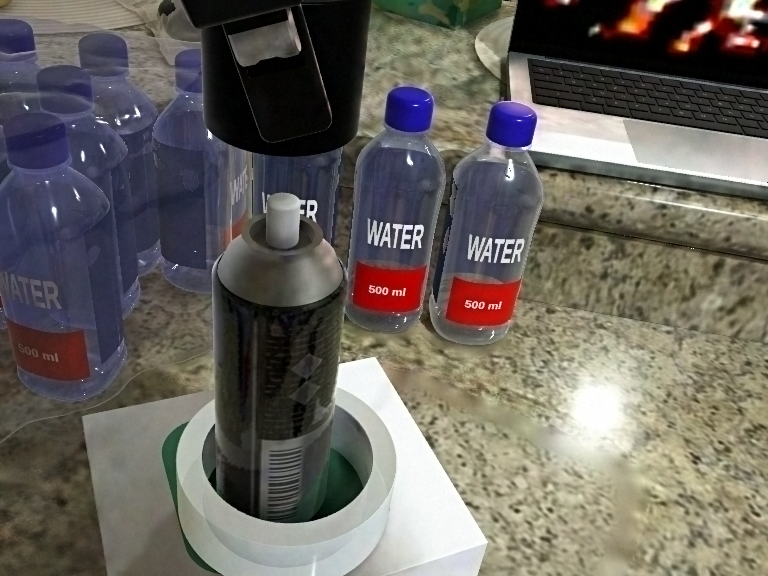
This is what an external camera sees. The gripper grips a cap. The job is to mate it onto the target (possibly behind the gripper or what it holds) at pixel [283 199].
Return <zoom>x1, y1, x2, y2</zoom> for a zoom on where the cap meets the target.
<zoom>180, 50, 400, 270</zoom>
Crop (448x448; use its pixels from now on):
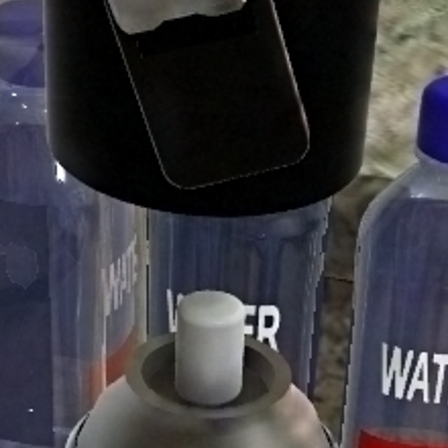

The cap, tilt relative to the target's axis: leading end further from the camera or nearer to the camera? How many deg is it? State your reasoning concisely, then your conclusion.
If it were straight, the cap would be seen about 66° from end-on
It's seen about 64° from end-on
Its top leans 66 - 64 = 2° nearer to the camera, so its leading end points further from the camera
Answer: 2° further

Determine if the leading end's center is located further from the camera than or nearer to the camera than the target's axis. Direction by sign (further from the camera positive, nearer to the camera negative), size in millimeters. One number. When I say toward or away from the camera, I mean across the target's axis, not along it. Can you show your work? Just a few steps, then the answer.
Leading end at [207, 141], target at [211, 304]
Gap along the axis ≈ 30.0 mm
Pushed straight on, it lands at [201, 301]
Its miss has a component of 2.1 px further from the camera
Scale that way ≈ 2.86 px/mm
Offset = 2.1 / 2.86 = 0.7 mm
Answer: 0.7
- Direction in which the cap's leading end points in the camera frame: [-0.12, 0.78, 0.61]
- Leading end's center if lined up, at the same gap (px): [218, 144]
